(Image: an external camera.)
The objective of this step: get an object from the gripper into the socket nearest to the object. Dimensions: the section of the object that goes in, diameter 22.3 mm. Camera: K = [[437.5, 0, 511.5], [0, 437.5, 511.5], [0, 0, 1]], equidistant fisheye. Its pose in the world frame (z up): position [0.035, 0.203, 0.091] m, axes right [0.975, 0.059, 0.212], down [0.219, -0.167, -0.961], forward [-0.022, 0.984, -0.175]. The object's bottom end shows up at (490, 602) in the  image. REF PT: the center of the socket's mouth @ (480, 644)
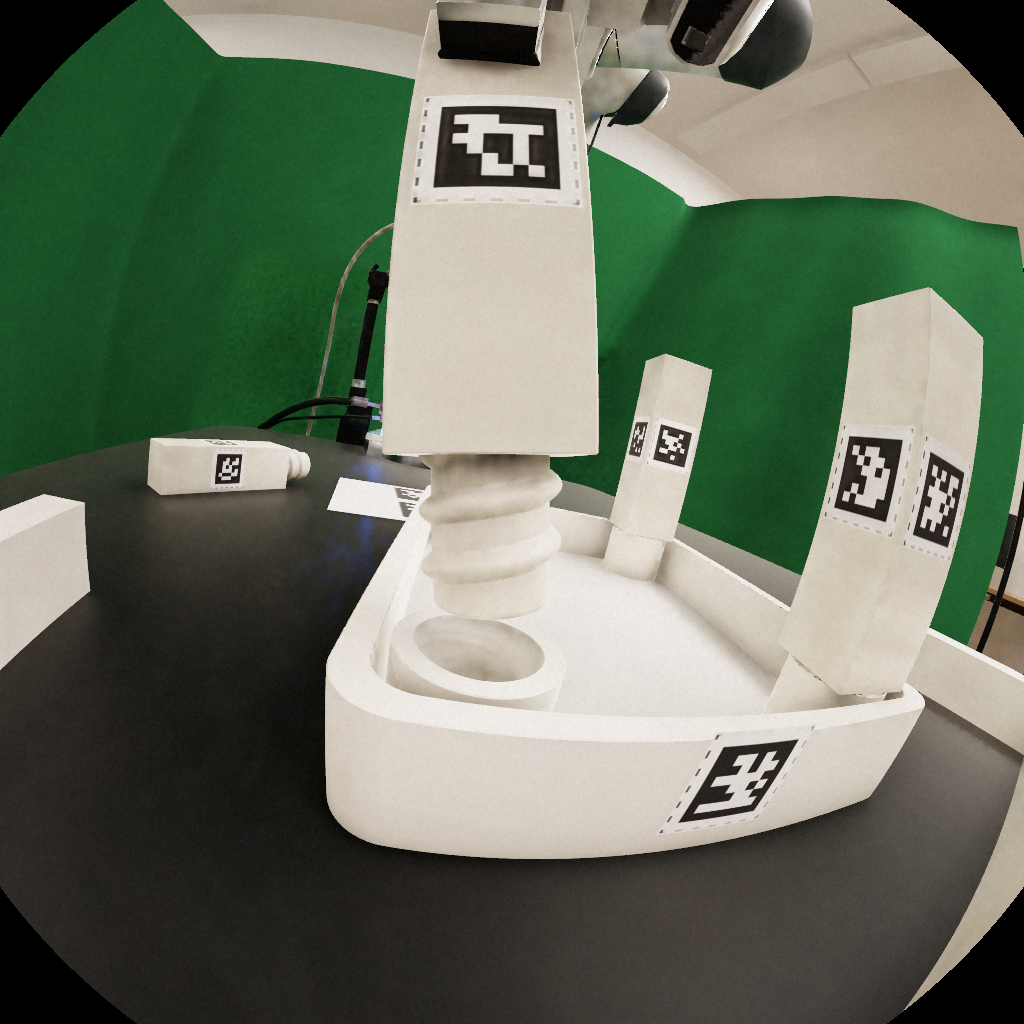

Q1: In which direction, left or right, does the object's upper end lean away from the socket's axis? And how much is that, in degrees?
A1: left, 12 degrees
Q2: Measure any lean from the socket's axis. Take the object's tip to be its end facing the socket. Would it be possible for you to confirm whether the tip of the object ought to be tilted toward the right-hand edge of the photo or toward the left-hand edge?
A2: It ought to be tilted toward the left-hand edge.
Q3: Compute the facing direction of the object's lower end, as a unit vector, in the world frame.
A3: [0.21, -0.06, -0.98]
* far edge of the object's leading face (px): (494, 586)
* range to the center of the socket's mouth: 8.2 cm
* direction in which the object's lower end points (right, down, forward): [-0.01, 0.99, 0.11]
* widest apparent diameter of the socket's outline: 130 px
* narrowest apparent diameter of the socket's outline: 62 px
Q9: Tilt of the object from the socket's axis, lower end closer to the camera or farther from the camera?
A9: closer
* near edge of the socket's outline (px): (473, 678)
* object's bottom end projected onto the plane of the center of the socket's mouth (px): (481, 645)
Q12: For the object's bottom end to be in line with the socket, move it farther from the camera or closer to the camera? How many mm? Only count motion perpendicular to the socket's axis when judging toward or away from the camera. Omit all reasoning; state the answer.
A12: farther, 0.3 mm
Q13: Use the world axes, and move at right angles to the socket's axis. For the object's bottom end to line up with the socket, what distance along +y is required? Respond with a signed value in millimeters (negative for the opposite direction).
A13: 0.3
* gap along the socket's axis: 8.9 mm
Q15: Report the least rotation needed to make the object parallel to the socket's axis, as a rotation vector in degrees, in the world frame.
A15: [3, 12, 0]
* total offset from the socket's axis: 0.3 mm
